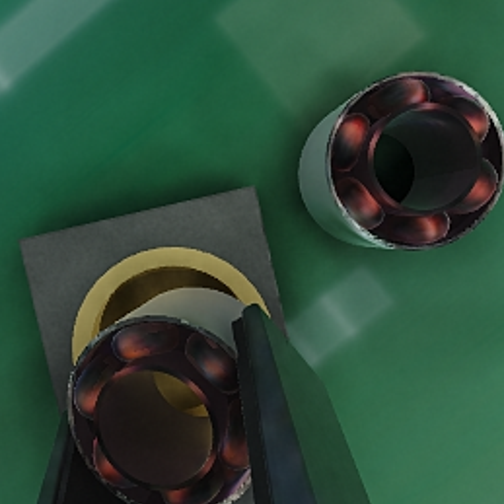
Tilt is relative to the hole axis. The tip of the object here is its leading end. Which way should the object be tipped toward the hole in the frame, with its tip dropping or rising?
dropping

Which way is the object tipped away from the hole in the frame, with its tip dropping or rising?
rising

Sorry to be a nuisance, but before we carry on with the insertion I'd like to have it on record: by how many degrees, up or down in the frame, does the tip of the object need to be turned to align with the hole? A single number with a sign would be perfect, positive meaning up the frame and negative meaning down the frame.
-5.2°

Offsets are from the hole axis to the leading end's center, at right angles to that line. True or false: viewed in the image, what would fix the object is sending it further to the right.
False

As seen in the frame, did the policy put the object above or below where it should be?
Below

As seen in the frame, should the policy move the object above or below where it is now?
Above

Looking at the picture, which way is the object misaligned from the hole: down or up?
Down

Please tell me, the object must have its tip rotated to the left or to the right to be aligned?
To the left.
